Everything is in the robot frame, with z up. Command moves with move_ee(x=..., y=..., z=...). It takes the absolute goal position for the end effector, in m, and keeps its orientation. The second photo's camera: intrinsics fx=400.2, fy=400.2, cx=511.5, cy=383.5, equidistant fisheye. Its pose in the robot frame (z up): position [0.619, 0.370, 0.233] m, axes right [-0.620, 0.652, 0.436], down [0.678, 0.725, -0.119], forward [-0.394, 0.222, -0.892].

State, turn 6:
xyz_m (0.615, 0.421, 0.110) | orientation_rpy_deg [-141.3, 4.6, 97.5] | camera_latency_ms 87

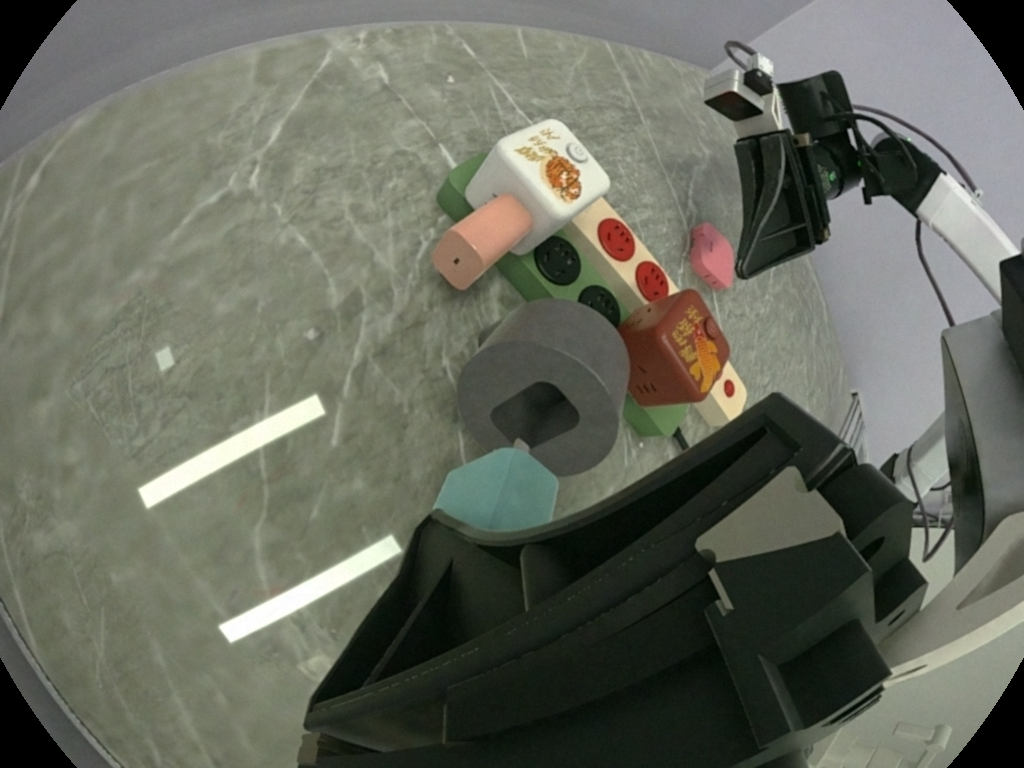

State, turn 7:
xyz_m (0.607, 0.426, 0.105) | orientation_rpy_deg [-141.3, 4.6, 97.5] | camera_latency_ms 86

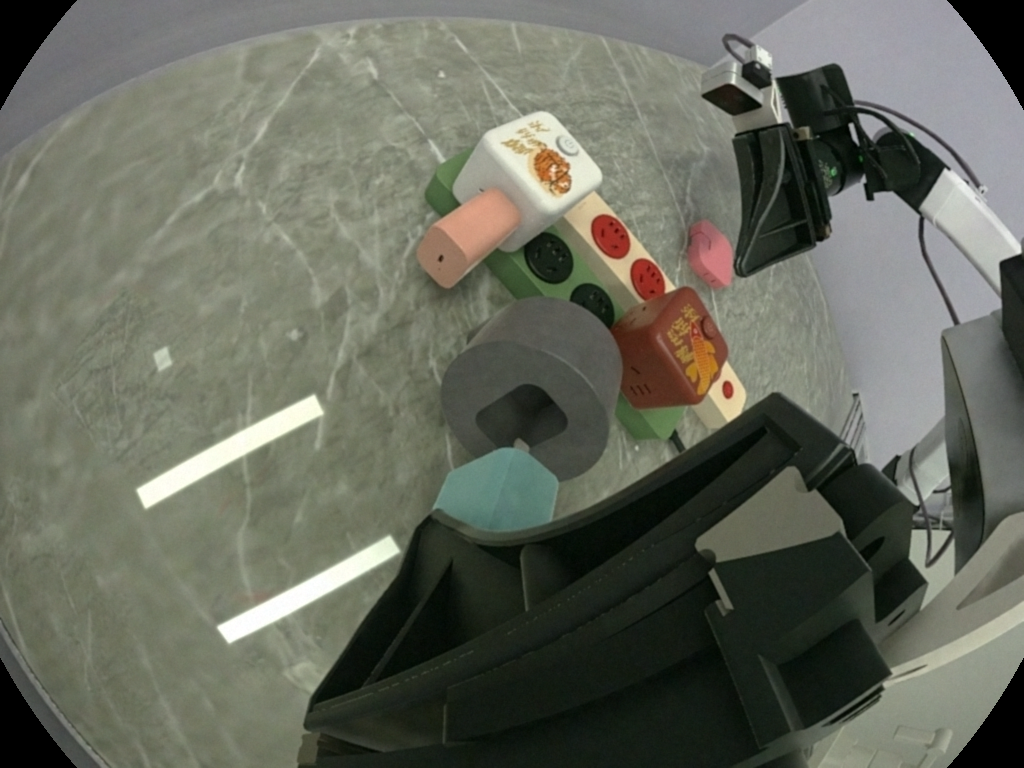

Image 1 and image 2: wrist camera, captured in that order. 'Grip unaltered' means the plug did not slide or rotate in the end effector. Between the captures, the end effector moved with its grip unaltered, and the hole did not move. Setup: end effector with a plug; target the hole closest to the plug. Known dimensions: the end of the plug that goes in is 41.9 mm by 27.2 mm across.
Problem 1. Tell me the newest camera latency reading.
86 ms
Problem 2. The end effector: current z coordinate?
0.105 m
